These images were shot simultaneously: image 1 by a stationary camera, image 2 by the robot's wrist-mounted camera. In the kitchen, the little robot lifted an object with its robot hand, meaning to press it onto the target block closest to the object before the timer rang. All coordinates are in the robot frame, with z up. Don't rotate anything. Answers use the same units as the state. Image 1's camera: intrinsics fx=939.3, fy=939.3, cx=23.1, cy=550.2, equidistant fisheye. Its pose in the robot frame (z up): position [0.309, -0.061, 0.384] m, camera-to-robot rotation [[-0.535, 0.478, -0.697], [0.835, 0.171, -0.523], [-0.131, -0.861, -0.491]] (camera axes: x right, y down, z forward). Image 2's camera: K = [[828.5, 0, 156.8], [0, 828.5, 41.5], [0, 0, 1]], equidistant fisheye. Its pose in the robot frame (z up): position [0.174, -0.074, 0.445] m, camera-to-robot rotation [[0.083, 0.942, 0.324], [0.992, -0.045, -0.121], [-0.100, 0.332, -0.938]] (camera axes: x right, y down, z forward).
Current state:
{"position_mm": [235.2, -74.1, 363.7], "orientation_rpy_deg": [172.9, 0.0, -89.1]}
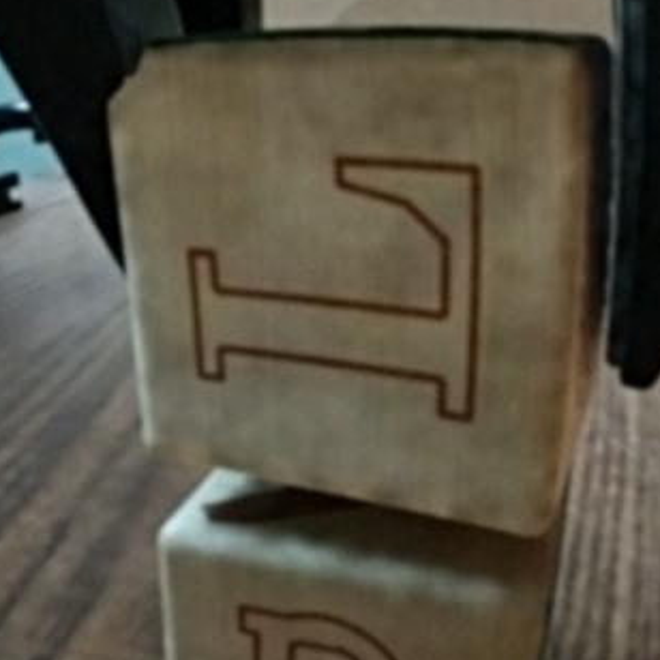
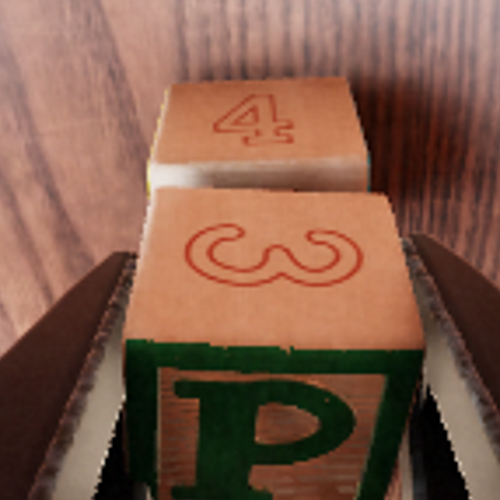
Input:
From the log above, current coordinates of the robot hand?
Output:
[235.2, -74.1, 363.7]
